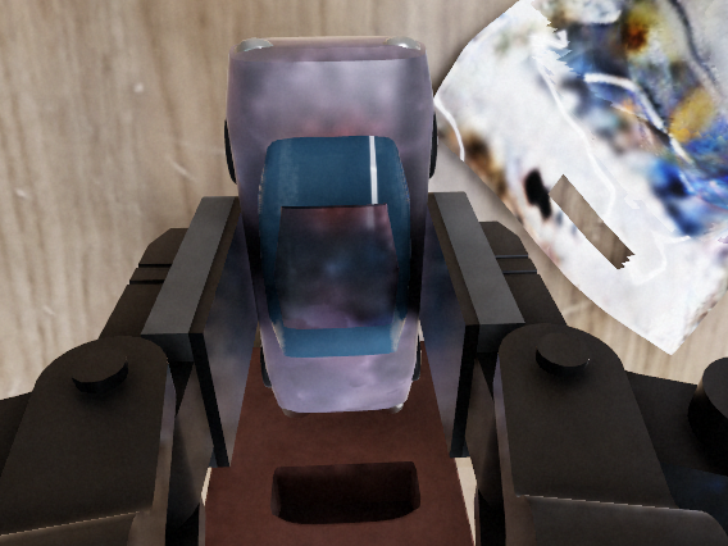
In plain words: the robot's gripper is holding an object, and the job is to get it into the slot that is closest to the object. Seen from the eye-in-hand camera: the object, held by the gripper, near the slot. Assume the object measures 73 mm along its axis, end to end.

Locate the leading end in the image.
[343, 407]

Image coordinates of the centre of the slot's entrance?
[345, 492]

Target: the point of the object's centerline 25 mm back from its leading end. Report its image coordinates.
[339, 315]

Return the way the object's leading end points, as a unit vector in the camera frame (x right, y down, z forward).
[0.00, 0.78, 0.63]

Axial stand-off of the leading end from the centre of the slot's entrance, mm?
15.2 mm

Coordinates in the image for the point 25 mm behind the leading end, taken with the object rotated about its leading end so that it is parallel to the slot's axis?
[340, 309]

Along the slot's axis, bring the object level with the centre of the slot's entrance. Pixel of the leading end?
[344, 455]

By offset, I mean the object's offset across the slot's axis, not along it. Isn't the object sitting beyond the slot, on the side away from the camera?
Yes

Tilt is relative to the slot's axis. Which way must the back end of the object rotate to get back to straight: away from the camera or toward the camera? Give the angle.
Away from the camera, 4°

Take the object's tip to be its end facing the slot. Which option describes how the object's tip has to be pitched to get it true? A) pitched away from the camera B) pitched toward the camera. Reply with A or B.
B
